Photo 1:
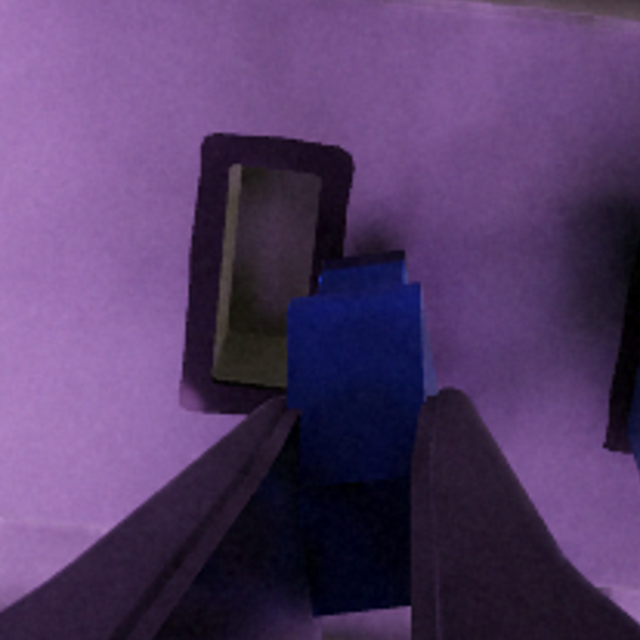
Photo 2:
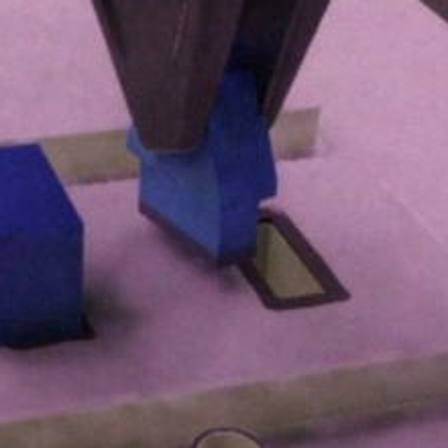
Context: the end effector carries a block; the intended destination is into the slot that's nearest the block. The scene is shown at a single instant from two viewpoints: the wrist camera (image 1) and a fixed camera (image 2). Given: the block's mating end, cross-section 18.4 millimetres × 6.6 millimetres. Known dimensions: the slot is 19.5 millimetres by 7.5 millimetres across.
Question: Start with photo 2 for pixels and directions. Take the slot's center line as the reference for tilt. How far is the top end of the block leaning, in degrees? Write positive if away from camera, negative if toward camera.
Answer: +2°
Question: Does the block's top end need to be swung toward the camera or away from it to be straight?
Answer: The top end needs to be swung toward the camera.
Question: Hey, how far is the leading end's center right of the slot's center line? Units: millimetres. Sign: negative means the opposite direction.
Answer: -11.1
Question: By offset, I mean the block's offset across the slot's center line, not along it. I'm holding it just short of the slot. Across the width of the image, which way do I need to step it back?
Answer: To the right.
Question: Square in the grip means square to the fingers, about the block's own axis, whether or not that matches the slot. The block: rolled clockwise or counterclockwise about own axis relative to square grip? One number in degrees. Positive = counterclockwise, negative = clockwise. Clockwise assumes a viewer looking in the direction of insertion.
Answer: 4
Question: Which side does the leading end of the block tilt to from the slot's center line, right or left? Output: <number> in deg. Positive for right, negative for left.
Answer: 1
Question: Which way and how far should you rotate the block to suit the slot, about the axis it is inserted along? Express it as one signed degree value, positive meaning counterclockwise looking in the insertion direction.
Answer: -16°
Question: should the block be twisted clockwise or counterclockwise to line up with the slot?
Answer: clockwise
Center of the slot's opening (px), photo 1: [264, 281]
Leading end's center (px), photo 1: [382, 358]
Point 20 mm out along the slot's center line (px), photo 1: [233, 392]
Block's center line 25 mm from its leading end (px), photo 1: [369, 538]
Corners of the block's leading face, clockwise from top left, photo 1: [322, 260], [405, 249], [438, 452], [360, 461]
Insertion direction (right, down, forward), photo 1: [0.03, -0.31, 0.95]
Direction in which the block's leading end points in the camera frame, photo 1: [0.03, -0.34, 0.94]
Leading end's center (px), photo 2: [195, 233]
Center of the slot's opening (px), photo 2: [274, 256]
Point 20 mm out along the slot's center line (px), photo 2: [289, 127]
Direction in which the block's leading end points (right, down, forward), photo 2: [-0.02, 0.91, 0.41]
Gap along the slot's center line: 2.3 mm
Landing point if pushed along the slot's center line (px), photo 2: [194, 248]
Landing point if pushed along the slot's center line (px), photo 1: [382, 346]
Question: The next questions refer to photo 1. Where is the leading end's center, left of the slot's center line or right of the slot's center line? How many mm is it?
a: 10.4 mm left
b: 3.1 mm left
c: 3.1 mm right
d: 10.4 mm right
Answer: d
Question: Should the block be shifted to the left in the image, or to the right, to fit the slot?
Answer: It should be shifted to the left.
